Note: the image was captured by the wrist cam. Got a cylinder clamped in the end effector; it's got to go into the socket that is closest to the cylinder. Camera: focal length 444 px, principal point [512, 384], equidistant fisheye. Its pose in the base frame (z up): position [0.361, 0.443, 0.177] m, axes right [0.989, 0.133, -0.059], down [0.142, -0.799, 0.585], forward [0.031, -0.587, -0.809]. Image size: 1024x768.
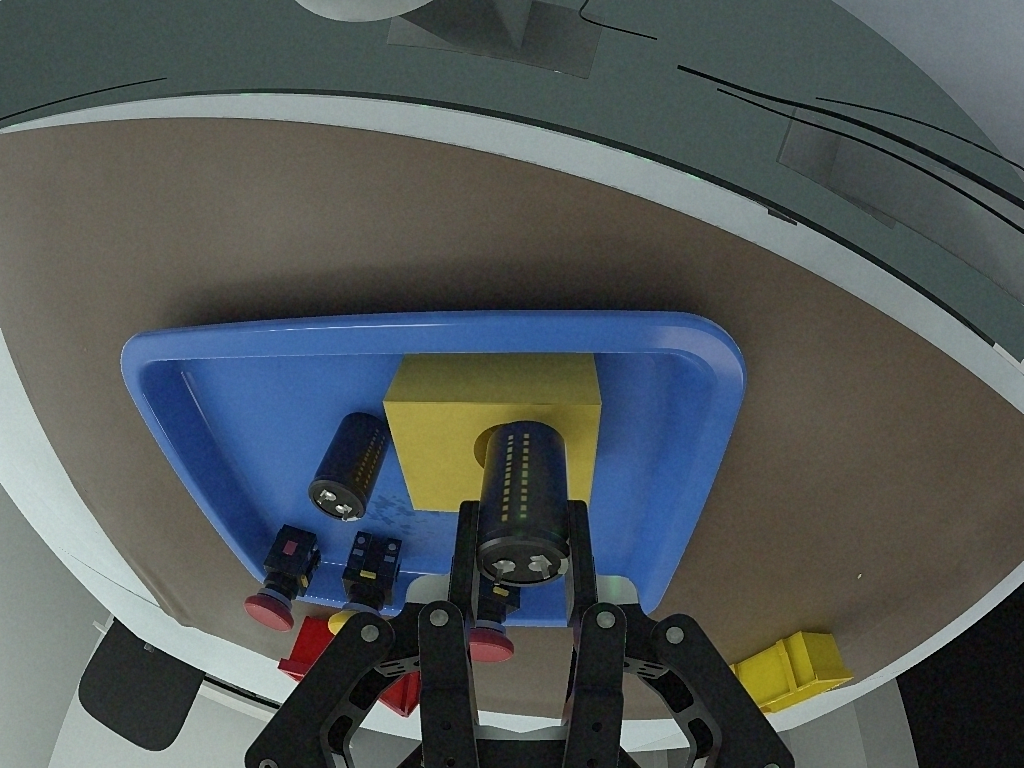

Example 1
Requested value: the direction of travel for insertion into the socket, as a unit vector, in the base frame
[0.00, 0.00, -1.00]

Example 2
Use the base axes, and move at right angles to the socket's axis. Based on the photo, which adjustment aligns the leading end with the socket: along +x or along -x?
-x

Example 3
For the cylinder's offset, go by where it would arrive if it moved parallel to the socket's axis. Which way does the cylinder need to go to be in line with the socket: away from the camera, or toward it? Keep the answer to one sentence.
It needs to go away from the camera.

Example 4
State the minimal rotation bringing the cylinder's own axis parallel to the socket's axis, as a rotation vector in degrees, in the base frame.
[0, 0, 0]

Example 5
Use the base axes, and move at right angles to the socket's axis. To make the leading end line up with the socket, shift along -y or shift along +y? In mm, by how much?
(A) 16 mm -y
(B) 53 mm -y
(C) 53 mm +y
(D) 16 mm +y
A

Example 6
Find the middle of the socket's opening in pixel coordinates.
[512, 453]

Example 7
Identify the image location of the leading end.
[526, 448]

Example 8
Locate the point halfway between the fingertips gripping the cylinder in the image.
[522, 514]

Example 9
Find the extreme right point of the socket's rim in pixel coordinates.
[552, 455]

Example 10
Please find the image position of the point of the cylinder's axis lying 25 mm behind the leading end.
[524, 498]

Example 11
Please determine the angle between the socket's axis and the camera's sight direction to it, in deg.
44.8

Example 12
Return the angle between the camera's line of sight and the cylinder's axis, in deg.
44.4

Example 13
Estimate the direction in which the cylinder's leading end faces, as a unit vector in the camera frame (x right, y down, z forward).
[0.05, -0.59, 0.81]

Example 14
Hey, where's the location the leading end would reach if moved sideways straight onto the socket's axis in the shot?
[511, 473]

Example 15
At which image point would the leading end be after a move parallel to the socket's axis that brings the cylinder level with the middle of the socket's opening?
[527, 427]
